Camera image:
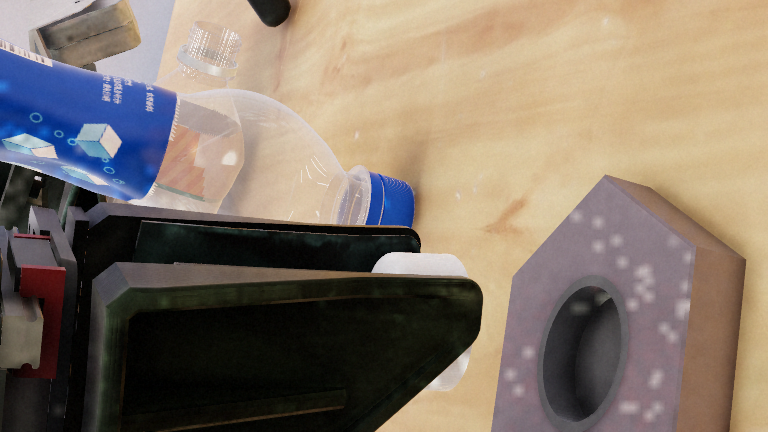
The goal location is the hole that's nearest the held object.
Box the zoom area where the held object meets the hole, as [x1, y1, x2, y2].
[350, 142, 640, 432]
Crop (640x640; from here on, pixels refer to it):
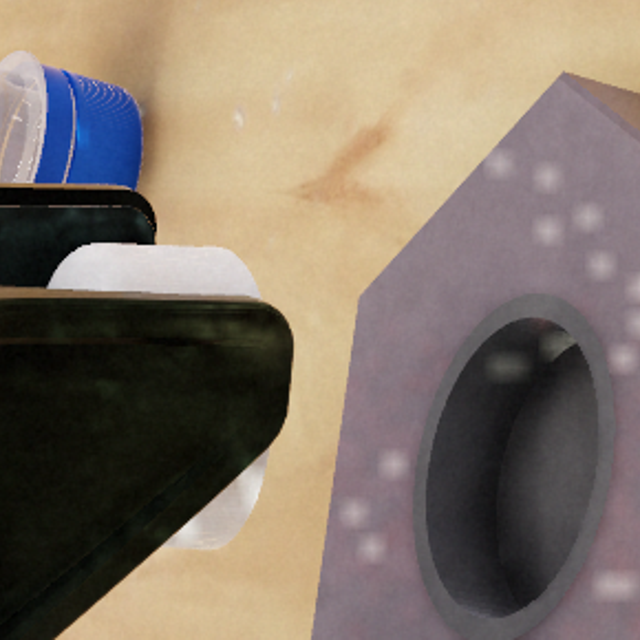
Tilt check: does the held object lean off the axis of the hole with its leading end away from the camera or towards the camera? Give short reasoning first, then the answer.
Leading end at (211, 397)
10 mm back along its center line: (119, 394)
If it were straight, that would be at (123, 378)
The difference has a component of 1.5 px away from the camera
At about 4.1 px/mm, that's 1.5 / 4.1 = 0.4 mm
Its rear end leans asin(0.4 / 10) = 2° that way, so its leading end points towards the camera
Answer: towards
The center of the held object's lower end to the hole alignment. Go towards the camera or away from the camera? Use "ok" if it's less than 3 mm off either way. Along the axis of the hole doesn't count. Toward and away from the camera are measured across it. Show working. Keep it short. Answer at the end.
Leading end at (211, 397), hole at (508, 466)
Gap along the axis ≈ 32.4 mm
Pushed straight in, it lands at (482, 457)
Its miss has a component of 27.0 px away from the camera
Scale that way ≈ 5.17 px/mm
Offset = 27.0 / 5.17 = 5.2 mm
Answer: towards
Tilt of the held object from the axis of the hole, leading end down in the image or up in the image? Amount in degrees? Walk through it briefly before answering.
Leading end at (211, 397)
10 mm back along its center line: (119, 394)
If it were straight, that would be at (123, 378)
The difference has a component of 17.0 px down in the image
At about 10.08 px/mm, that's 17.0 / 10.08 = 1.7 mm
Its rear end leans asin(1.7 / 10) = 10° that way, so its leading end points up in the image
Answer: up, 10 degrees
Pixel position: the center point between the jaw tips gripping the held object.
(175, 416)
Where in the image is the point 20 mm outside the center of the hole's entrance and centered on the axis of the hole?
(341, 429)
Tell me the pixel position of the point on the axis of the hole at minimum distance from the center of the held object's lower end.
(233, 405)
